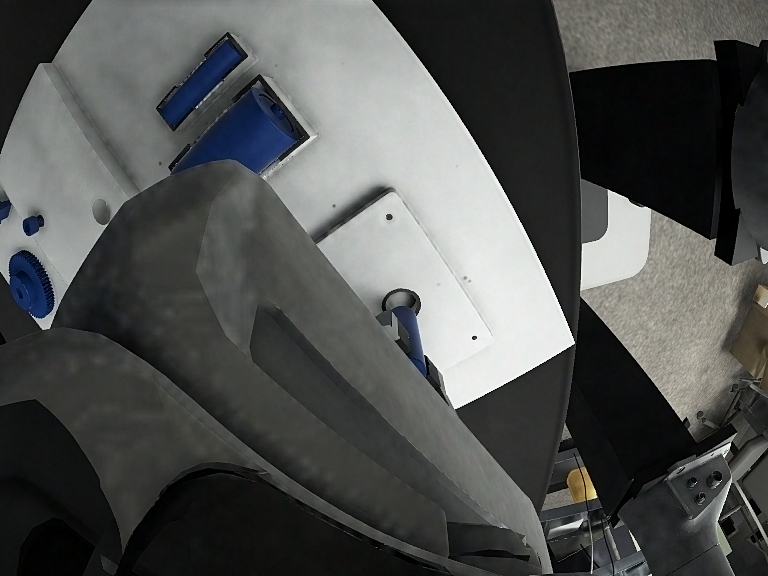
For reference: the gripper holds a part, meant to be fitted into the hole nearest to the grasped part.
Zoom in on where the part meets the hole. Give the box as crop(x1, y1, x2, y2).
crop(360, 260, 460, 360)
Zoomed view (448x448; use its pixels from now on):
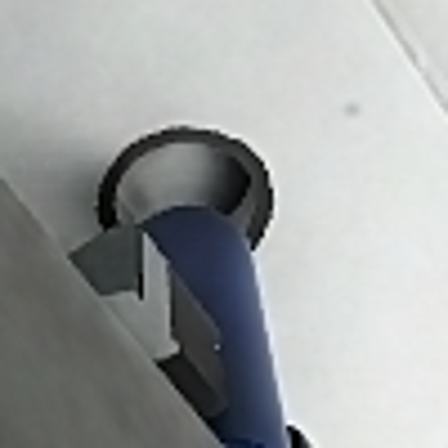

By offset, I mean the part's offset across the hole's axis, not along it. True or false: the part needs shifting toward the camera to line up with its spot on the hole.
True

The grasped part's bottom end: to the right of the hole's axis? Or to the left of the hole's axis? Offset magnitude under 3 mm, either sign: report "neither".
neither

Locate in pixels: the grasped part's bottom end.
(186, 263)

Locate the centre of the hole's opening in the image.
(185, 204)

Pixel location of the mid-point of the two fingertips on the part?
(189, 396)

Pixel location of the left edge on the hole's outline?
(114, 210)

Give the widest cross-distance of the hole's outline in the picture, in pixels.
142 px

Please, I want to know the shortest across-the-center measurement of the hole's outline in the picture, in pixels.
121 px

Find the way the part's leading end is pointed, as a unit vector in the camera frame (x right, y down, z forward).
[-0.01, -0.39, 0.92]

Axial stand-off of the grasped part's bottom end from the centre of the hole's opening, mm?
6.1 mm

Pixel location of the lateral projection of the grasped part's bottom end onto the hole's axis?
(188, 230)

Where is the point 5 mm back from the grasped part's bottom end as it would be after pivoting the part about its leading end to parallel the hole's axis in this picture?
(188, 285)

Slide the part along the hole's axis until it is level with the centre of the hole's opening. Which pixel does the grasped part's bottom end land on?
(184, 236)

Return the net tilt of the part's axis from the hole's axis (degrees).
5°
